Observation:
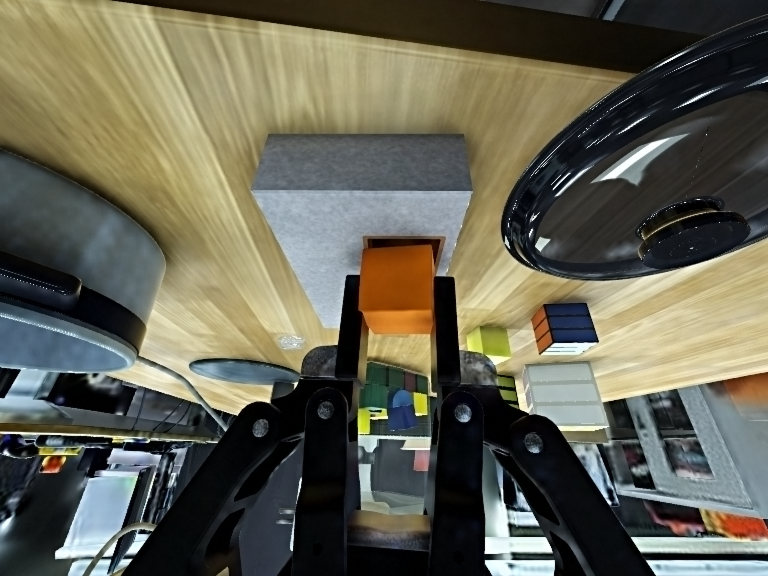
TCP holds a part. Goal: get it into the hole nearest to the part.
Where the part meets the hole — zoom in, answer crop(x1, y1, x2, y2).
crop(330, 210, 480, 360)
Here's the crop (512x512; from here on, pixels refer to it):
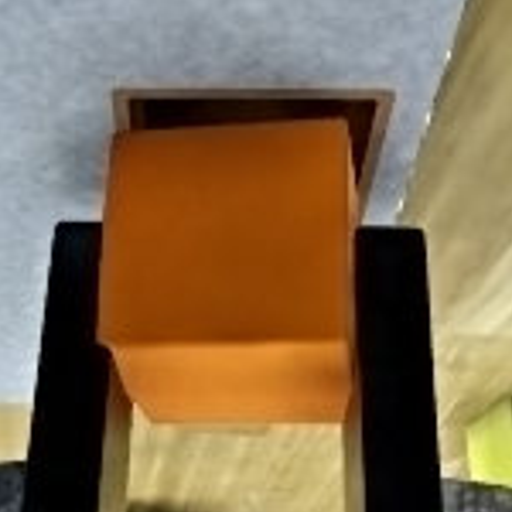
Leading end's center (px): (245,183)
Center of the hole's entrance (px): (247,169)
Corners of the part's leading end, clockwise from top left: (110,129), (347,114), (361,229), (164,238)
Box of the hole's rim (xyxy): [126, 97, 378, 229]
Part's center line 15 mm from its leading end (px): (240,298)
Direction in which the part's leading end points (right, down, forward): [0.06, -0.90, 0.43]
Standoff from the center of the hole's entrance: 2 mm
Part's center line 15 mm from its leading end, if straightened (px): (245,295)
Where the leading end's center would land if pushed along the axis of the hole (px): (245,169)
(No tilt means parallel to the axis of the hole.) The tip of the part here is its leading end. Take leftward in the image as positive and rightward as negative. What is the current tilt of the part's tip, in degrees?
-2.5°
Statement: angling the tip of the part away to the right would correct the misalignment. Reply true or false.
false
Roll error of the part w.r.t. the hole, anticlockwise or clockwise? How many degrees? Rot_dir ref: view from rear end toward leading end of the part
11.1 degrees anticlockwise
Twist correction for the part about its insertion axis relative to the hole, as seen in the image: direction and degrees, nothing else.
clockwise 11.1°
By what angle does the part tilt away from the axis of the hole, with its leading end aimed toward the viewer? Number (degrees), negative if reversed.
+2.7
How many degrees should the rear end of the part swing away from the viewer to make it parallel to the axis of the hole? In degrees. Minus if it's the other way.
-2.7
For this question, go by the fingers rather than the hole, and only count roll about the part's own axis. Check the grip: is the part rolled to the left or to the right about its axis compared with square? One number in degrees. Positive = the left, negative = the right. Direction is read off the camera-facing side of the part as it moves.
+9.2
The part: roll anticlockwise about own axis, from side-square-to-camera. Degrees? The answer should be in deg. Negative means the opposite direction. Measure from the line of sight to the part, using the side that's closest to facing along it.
+10.4
